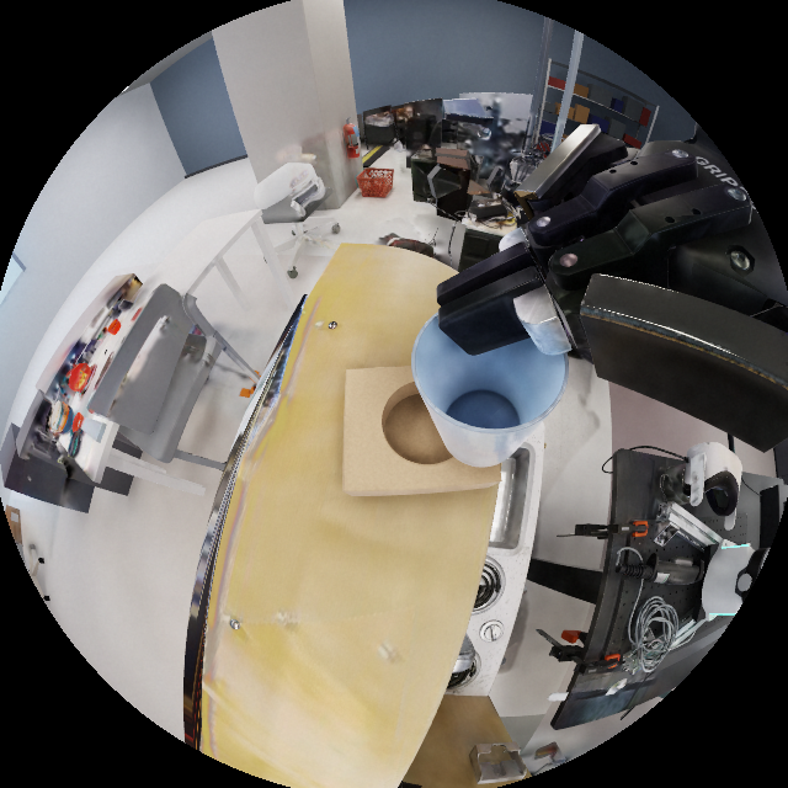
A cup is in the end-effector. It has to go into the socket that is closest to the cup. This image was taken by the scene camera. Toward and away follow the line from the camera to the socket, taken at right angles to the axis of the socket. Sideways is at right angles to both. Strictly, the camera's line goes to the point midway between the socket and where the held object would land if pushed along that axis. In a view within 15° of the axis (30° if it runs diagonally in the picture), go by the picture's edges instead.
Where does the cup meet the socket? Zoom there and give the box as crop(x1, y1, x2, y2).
crop(310, 260, 630, 580)
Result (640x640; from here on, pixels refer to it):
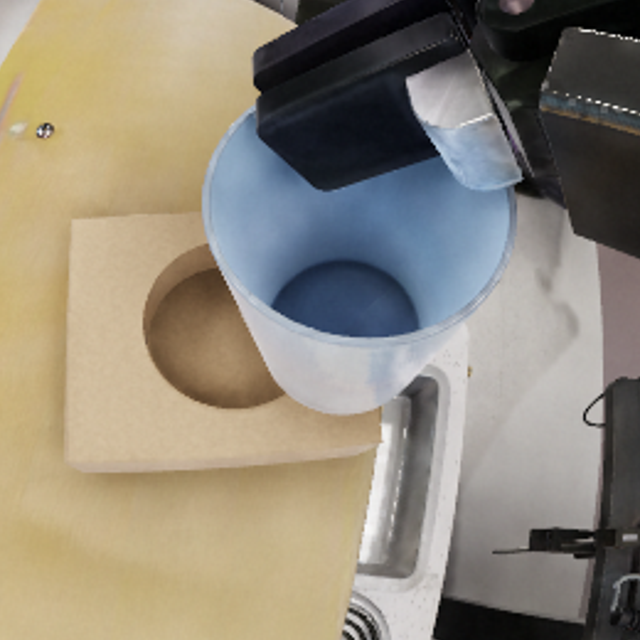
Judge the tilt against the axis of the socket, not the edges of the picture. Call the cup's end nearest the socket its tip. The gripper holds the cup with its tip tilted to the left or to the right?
The tip is tilted to the right.
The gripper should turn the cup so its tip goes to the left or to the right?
So the tip goes to the left.
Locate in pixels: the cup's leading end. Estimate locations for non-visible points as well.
x=342, y=334
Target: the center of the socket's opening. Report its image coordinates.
x=233, y=320
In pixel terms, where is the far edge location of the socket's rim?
x=267, y=247
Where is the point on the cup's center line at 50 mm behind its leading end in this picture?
x=356, y=237
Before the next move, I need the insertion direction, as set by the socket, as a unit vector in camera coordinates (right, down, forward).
[0.05, 0.44, 0.90]
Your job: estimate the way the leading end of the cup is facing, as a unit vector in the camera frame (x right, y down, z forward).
[0.24, 0.43, 0.87]
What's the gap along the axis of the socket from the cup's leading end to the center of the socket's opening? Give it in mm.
4.0 mm
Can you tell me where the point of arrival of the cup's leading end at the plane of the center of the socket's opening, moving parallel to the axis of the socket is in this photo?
x=339, y=339
